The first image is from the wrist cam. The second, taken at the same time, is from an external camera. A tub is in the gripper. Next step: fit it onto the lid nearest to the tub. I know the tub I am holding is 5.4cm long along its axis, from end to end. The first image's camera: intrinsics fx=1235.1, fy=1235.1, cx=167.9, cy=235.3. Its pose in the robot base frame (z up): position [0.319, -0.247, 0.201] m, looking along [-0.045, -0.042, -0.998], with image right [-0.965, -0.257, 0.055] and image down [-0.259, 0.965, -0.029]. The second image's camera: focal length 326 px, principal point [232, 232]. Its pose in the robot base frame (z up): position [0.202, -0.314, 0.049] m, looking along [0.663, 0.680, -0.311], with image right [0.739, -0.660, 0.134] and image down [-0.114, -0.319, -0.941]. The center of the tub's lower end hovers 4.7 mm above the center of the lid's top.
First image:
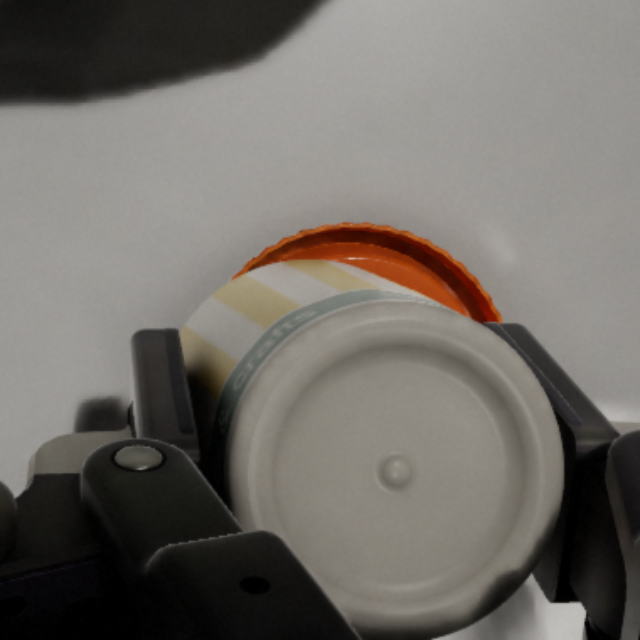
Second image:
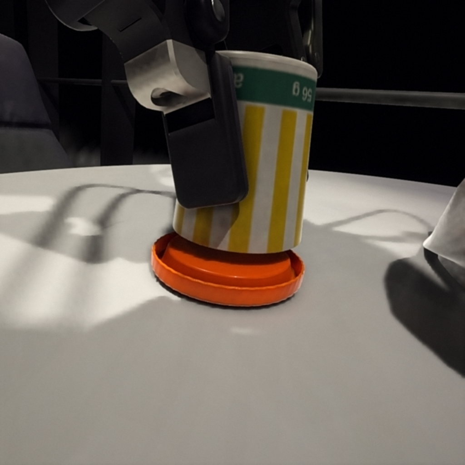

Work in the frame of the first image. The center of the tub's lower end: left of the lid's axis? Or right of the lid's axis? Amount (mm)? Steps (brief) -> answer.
Leading end at [308, 410], lid at [357, 386]
Gap along the axis ≈ 4.7 mm
Pushed straight on, it lands at [303, 407]
Its miss has a component of 53.9 px left
Scale that way ≈ 6.34 px/mm
Offset = 53.9 / 6.34 = 8.5 mm
So: Left, 8.5 mm
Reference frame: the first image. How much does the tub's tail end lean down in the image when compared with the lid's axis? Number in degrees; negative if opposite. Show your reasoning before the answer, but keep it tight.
Leading end at [308, 410]
50 mm back along its center line: [391, 467]
If it were straight, that would be at [383, 460]
The difference has a component of 6.9 px down in the image
At about 8.98 px/mm, that's 6.9 / 8.98 = 0.8 mm
Its tail end leans asin(0.8 / 50) = 1° that way, so its leading end points up in the image
So: 1
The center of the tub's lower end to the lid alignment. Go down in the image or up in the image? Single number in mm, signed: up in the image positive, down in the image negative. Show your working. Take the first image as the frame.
Leading end at [308, 410], lid at [357, 386]
Gap along the axis ≈ 4.7 mm
Pushed straight on, it lands at [303, 407]
Its miss has a component of 20.4 px down in the image
Scale that way ≈ 6.42 px/mm
Offset = 20.4 / 6.42 = 3.2 mm
So: 3.2
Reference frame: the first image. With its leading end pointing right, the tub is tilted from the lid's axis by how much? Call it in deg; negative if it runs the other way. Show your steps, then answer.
Leading end at [308, 410]
50 mm back along its center line: [391, 467]
If it were straight, that would be at [383, 460]
The difference has a component of 7.9 px right
At about 8.84 px/mm, that's 7.9 / 8.84 = 0.9 mm
Its tail end leans asin(0.9 / 50) = 1° that way, so its leading end points left
So: -1
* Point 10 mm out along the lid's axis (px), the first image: [371, 393]
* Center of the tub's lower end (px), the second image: [237, 228]
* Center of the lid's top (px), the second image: [229, 248]
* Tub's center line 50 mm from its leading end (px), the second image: [255, 78]
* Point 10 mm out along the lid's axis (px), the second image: [233, 220]
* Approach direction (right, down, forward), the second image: [-0.13, 0.94, 0.31]
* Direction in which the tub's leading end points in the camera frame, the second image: [-0.11, 0.94, 0.32]
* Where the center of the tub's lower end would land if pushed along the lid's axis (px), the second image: [235, 240]
